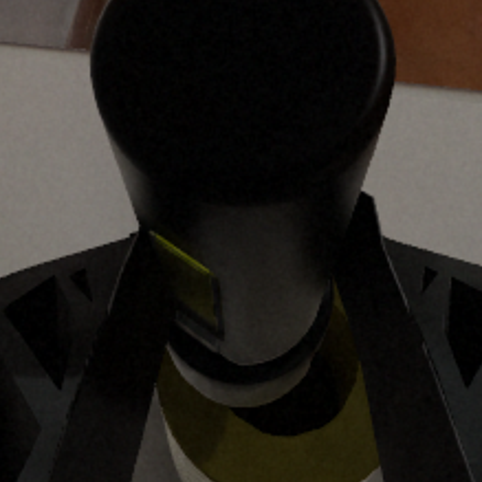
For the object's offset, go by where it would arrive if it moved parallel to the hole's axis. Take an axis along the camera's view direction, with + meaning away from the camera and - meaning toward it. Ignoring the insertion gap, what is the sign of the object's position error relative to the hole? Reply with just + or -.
-
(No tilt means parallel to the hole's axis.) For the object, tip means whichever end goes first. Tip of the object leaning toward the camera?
No
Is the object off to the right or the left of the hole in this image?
The left
